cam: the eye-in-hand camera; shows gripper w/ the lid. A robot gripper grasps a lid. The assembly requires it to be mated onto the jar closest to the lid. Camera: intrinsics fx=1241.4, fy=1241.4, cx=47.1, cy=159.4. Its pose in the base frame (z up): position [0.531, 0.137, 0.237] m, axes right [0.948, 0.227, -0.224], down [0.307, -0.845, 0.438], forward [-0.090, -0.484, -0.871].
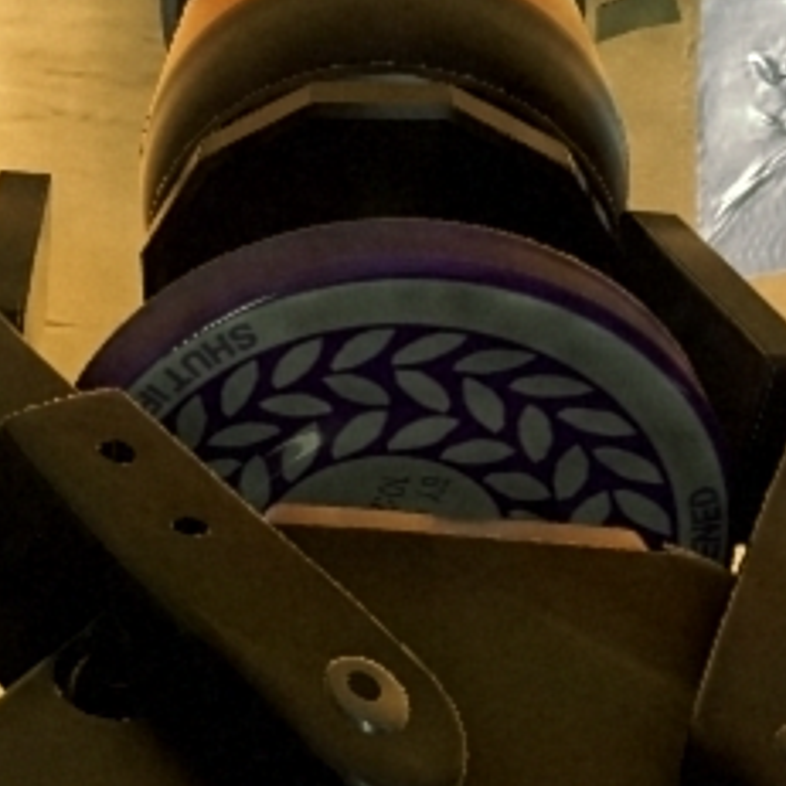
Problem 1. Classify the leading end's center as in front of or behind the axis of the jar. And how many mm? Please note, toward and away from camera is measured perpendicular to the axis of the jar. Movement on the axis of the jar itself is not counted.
0 mm
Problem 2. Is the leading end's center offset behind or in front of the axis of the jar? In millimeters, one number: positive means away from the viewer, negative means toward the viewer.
0
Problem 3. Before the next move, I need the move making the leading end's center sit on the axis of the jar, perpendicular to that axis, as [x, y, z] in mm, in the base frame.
[0.5, 0.7, 0.0]
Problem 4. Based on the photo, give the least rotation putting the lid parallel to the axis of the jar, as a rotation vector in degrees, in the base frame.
[5, -8, 0]
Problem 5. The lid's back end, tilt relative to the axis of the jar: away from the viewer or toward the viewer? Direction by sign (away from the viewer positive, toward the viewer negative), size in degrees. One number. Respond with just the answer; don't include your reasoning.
-1
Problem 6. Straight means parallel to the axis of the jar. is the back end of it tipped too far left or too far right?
right
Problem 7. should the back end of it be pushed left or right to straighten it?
left
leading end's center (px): (370, 508)
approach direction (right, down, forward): [0.22, -0.44, 0.87]
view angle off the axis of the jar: 33°
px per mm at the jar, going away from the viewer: 6.7
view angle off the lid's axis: 41°
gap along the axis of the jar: 35 mm
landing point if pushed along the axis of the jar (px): (369, 320)
